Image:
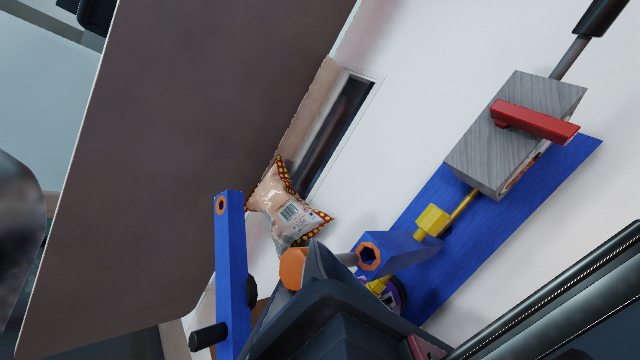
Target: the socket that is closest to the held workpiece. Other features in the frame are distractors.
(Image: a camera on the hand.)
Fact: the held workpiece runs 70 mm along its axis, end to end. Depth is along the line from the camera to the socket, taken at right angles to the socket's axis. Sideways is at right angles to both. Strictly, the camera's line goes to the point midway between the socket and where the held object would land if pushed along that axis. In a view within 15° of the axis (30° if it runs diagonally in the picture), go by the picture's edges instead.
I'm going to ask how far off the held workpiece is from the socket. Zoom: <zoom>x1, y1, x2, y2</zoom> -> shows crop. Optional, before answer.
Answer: <zoom>310, 210, 410, 310</zoom>
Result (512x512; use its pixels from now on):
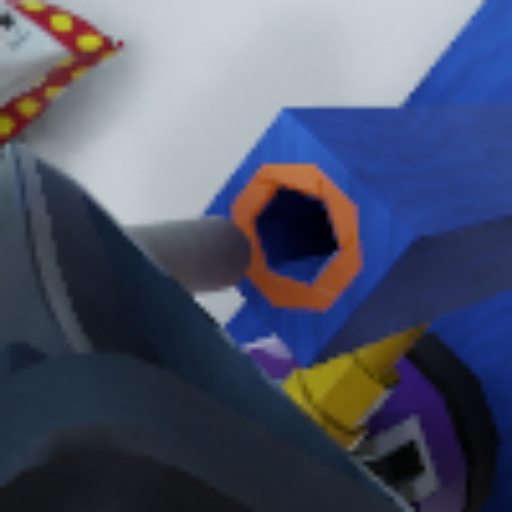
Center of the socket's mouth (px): (294, 235)
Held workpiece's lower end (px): (233, 249)
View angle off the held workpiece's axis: 27°
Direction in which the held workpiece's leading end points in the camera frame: [0.57, 0.20, 0.79]
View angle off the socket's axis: 28°
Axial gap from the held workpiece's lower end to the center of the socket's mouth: 6.0 mm
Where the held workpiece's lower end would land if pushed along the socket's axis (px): (253, 245)
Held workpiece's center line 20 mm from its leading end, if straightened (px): (156, 265)

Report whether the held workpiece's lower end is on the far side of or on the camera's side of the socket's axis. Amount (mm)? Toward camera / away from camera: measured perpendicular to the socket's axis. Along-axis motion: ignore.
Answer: Far side, 7.0 mm

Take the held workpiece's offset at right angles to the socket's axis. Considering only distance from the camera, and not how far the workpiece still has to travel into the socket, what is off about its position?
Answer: It is too far from the camera

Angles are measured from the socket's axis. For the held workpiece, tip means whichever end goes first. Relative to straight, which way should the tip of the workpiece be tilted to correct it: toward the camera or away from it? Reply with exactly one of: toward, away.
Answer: toward

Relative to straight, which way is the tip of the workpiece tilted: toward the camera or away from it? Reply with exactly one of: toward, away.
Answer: away

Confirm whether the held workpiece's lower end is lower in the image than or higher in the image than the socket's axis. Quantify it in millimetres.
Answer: Lower, 0.4 mm

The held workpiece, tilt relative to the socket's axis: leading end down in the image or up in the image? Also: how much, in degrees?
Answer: Down, 1°

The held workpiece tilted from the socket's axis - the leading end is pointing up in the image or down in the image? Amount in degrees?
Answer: Down, 1°
